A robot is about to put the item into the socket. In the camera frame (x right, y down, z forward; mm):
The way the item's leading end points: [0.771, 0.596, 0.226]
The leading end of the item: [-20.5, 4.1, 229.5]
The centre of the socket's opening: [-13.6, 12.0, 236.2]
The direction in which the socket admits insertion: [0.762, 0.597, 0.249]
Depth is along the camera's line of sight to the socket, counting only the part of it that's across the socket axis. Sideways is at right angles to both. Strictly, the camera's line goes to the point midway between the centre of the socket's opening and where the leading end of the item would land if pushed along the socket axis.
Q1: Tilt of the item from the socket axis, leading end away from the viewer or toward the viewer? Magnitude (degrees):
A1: Toward, 1.4°
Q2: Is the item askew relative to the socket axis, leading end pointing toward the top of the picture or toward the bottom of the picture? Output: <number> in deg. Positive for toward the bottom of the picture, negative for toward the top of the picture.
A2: -0.3
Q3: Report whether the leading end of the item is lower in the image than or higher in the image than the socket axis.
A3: Higher
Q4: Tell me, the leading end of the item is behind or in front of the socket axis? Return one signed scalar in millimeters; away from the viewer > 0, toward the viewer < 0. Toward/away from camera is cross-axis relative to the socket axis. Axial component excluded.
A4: -4
